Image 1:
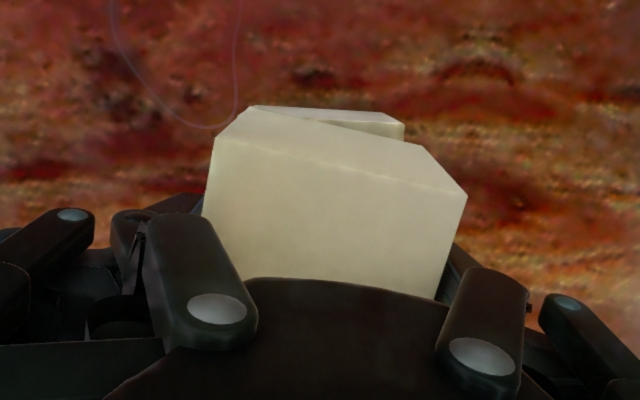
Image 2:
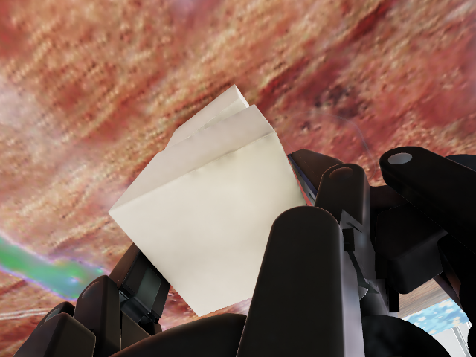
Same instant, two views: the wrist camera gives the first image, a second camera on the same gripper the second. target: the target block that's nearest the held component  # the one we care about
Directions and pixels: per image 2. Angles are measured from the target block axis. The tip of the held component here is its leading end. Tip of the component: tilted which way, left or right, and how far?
2° to the right
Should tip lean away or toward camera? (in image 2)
toward
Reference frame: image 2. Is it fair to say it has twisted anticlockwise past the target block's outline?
No
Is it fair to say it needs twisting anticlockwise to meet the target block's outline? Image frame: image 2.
Yes
